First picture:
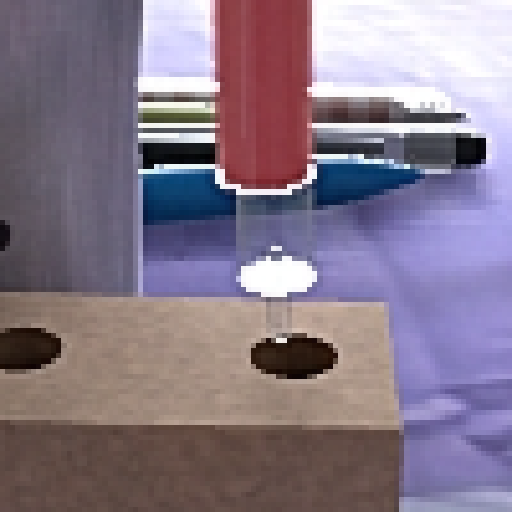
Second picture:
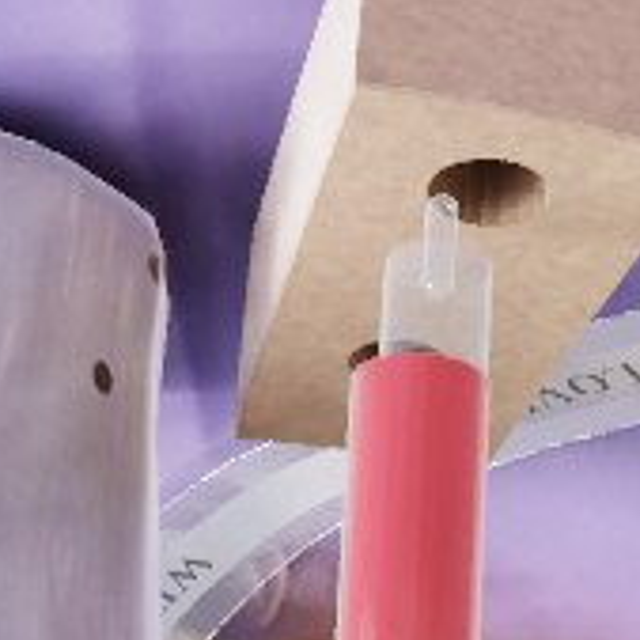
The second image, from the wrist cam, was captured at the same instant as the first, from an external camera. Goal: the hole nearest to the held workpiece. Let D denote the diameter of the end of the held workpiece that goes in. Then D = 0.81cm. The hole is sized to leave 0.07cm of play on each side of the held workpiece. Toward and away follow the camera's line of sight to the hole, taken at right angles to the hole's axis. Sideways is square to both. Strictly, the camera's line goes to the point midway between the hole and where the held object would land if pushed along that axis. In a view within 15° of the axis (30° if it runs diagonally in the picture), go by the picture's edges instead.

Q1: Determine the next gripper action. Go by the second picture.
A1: Swing the held workpiece's back end 3.6 deg toward the camera, pivoting on its leading end. Shift the held workpiece 4 mm right and 1 mm toward the camera. Then slide it straight in.
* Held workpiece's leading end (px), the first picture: x=280, y=339
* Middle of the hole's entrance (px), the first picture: x=293, y=355
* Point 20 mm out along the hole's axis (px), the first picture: x=298, y=178
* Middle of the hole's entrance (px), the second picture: x=489, y=193
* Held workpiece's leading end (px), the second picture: x=443, y=196
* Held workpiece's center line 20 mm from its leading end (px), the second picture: x=433, y=390
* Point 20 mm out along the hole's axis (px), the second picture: x=481, y=380
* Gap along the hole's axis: 0 mm
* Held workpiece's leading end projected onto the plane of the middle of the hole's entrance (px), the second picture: x=443, y=195
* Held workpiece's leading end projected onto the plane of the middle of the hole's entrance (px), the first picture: x=280, y=340

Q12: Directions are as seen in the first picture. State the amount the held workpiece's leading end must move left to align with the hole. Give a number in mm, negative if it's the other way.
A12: -1
